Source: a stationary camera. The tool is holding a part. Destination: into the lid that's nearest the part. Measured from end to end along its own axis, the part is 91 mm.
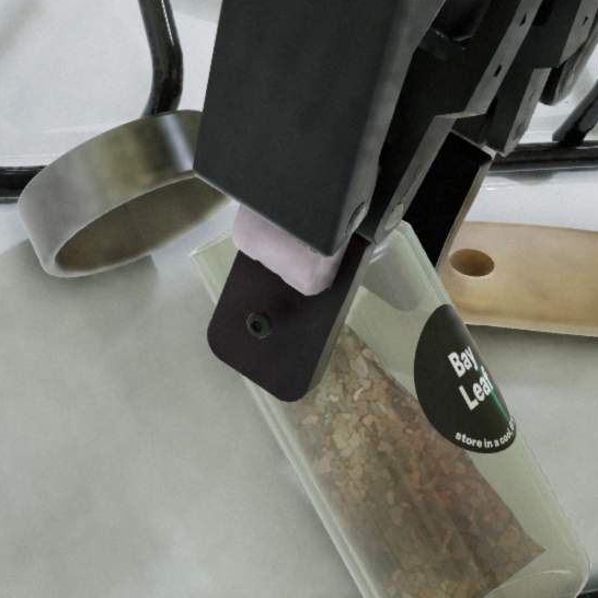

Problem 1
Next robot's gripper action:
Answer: Swing the part's back end 2.8° to the left and 17.0° toward the viewer, pivoting on its leading end. Shift the part 24.2 mm to the left and 11.1 mm away from the viewer. Then push it straight in.
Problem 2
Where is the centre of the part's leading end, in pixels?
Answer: (275, 207)
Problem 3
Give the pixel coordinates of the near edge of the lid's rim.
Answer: (129, 201)
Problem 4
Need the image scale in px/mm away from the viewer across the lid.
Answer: 1.4
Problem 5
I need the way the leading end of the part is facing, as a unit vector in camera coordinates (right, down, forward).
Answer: [-0.48, -0.87, -0.07]
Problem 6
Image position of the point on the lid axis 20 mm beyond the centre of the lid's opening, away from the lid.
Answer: (187, 314)
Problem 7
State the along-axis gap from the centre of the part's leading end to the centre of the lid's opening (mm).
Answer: 11.3 mm
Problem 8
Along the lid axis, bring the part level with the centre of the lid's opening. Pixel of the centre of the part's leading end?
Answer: (249, 156)
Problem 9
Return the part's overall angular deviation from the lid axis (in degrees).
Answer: 17.2°
